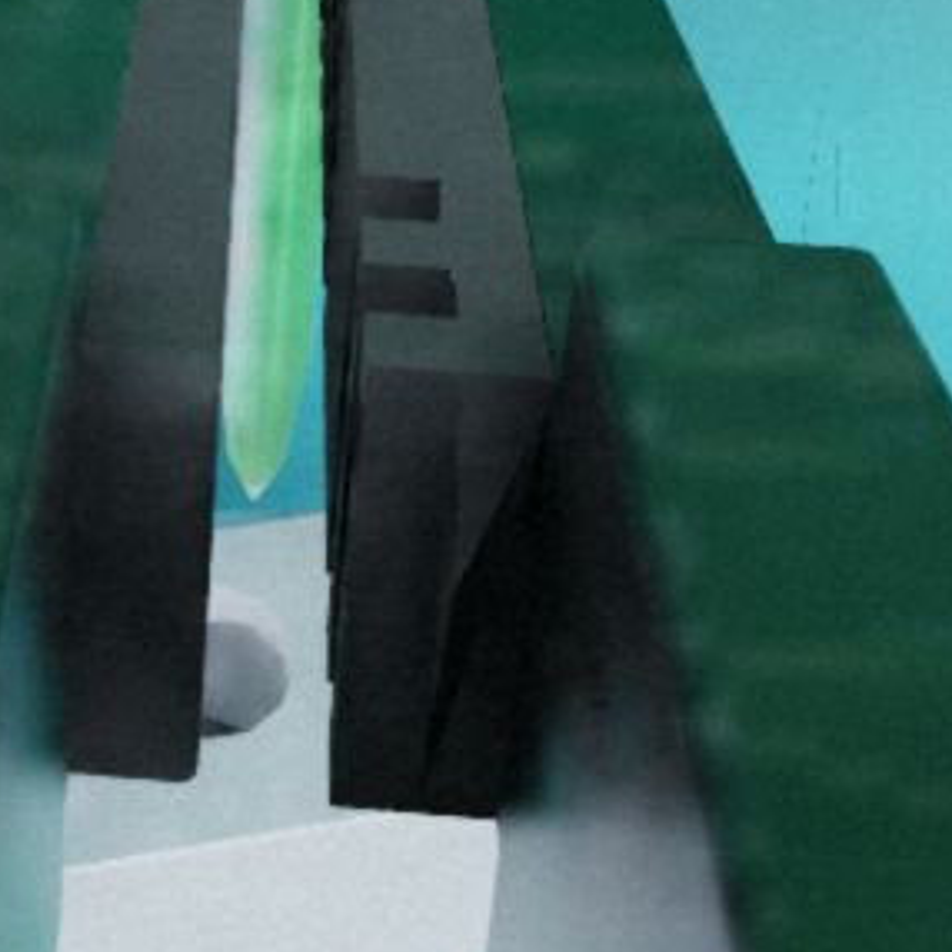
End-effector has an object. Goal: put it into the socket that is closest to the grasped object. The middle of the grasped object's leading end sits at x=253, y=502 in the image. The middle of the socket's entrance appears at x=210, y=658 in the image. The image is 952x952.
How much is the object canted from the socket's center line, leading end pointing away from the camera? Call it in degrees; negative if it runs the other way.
-17
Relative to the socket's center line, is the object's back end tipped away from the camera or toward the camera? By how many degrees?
17° away
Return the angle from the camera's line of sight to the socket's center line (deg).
28
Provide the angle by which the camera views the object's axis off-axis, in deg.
50
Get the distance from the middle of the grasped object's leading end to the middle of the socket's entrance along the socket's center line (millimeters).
16.9
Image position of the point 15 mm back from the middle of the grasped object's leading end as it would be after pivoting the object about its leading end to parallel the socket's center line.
x=269, y=326
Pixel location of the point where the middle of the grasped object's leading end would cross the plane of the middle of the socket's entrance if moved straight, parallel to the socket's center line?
x=239, y=665
